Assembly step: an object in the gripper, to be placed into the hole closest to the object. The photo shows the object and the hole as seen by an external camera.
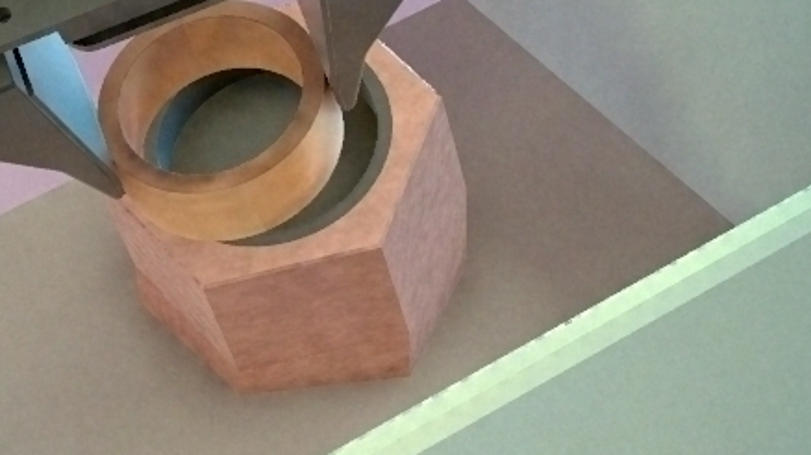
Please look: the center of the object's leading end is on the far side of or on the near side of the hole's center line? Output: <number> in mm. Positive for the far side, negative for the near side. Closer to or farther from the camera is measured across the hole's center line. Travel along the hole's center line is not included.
-17.1
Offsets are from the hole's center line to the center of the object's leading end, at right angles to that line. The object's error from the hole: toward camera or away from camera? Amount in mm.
Toward camera, 17.1 mm.
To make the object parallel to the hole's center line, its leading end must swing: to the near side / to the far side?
far side
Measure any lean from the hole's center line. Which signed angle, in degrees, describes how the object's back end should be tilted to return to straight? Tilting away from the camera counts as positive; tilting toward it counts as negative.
-2°
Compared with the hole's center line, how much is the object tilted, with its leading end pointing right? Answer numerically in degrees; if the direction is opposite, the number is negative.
1
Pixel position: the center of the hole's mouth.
[267, 136]
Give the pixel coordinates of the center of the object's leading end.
[231, 144]
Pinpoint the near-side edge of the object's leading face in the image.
[264, 233]
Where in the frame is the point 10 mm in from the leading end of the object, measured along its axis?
[217, 112]
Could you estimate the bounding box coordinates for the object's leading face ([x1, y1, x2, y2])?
[120, 49, 344, 242]
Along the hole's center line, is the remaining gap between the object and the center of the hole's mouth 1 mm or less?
no
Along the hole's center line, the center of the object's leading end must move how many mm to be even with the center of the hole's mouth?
27.0 mm
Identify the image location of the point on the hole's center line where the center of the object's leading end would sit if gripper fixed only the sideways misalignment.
[238, 57]
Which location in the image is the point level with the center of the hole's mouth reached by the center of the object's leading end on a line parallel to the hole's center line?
[261, 220]
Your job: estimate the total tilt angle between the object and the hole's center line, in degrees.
3
